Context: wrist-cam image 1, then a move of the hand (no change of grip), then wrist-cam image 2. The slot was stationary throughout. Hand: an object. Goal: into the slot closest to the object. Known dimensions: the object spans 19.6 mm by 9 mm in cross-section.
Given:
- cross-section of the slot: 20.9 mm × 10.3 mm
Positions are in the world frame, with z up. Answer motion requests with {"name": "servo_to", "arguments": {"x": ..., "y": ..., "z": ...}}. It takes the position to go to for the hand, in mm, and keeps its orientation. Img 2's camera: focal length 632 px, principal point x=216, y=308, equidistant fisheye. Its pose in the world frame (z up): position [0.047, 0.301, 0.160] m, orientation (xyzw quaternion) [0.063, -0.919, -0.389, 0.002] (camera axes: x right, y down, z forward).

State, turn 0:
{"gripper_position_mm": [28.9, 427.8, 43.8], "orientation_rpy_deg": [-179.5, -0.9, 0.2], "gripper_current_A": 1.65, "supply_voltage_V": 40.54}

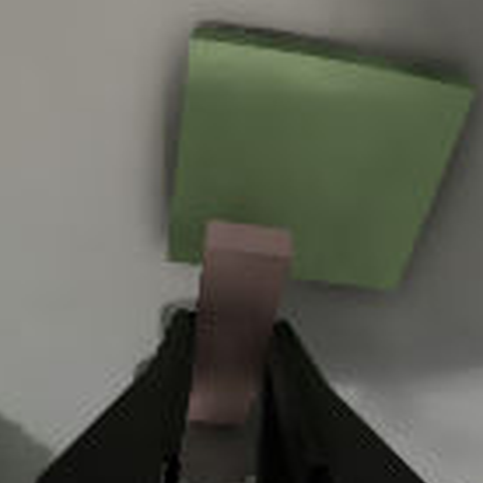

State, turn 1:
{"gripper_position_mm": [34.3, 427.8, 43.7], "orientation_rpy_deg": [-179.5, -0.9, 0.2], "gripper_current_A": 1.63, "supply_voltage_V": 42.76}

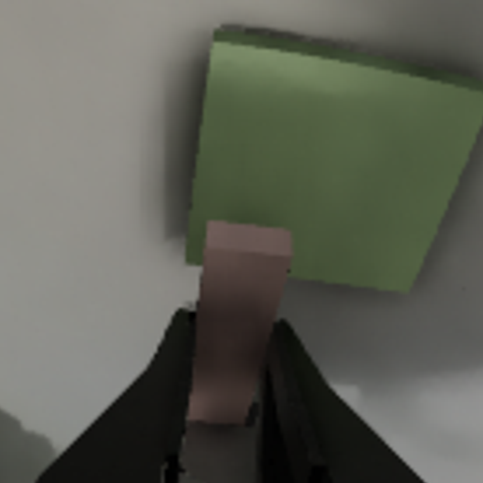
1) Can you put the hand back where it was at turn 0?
{"name": "servo_to", "arguments": {"x": 28.9, "y": 427.8, "z": 43.8}}
